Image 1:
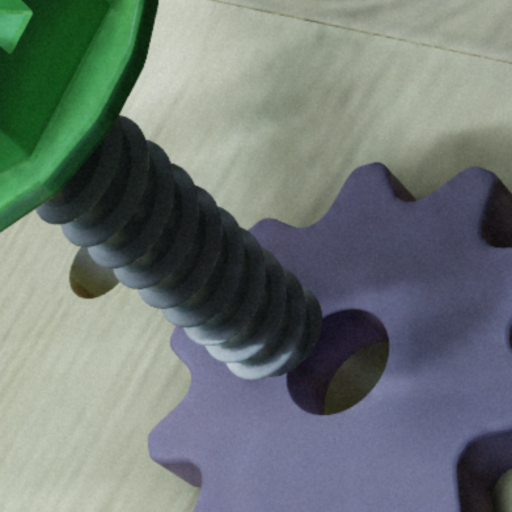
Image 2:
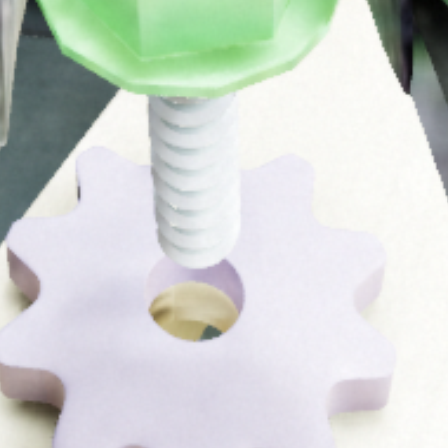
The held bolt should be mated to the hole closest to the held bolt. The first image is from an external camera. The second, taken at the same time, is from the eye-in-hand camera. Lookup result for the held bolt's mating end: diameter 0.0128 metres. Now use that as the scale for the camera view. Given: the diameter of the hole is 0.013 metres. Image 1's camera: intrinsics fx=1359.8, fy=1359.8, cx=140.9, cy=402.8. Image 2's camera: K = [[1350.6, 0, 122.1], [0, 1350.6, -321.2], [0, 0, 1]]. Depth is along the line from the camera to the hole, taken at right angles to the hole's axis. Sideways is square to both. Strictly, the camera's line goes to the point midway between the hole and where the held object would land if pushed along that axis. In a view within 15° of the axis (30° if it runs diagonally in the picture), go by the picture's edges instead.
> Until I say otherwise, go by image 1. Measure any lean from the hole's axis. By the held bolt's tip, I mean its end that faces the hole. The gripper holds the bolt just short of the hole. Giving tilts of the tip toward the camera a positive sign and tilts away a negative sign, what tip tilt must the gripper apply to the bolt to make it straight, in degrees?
+2°
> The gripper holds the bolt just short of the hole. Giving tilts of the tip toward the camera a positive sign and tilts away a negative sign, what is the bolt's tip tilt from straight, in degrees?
-2°
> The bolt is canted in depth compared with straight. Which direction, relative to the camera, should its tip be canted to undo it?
Toward the camera
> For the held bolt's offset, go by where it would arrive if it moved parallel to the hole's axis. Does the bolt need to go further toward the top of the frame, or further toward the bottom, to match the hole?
Further toward the top
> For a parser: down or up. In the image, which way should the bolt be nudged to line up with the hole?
up
